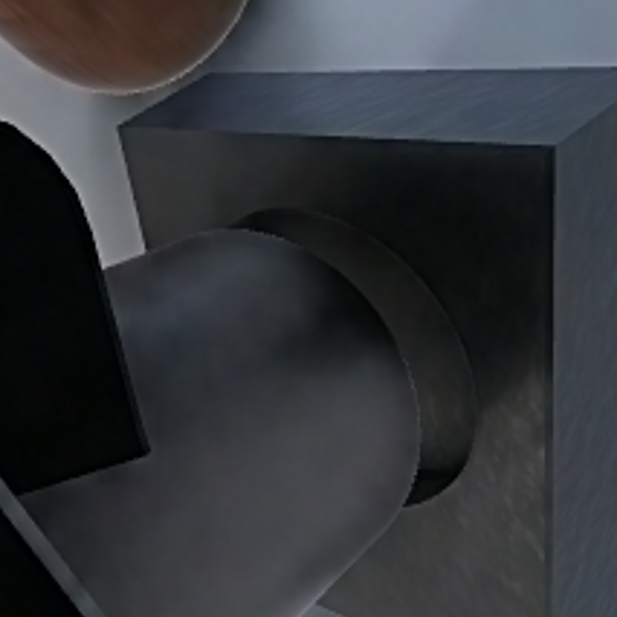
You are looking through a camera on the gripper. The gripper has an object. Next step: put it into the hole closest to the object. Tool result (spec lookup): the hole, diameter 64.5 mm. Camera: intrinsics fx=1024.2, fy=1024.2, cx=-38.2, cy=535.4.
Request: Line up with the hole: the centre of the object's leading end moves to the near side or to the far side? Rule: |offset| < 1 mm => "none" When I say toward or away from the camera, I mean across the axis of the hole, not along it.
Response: far side
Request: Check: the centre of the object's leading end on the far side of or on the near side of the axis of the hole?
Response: near side
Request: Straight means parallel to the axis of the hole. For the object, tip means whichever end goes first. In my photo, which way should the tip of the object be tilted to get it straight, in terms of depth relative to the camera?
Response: Toward the camera
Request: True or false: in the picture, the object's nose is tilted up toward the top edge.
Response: False
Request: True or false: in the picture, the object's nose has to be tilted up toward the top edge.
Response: True
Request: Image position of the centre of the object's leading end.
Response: (259, 399)
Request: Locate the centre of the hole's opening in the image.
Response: (321, 366)
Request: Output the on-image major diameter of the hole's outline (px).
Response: 339 px
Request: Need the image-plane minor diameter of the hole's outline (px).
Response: 230 px
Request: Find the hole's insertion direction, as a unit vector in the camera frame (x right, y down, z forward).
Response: [0.78, -0.55, 0.31]
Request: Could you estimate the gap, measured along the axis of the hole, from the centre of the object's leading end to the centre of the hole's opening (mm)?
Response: 21.6 mm
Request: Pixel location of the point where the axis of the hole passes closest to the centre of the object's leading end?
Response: (243, 424)
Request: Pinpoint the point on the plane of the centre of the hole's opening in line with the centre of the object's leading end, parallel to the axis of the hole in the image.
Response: (339, 340)
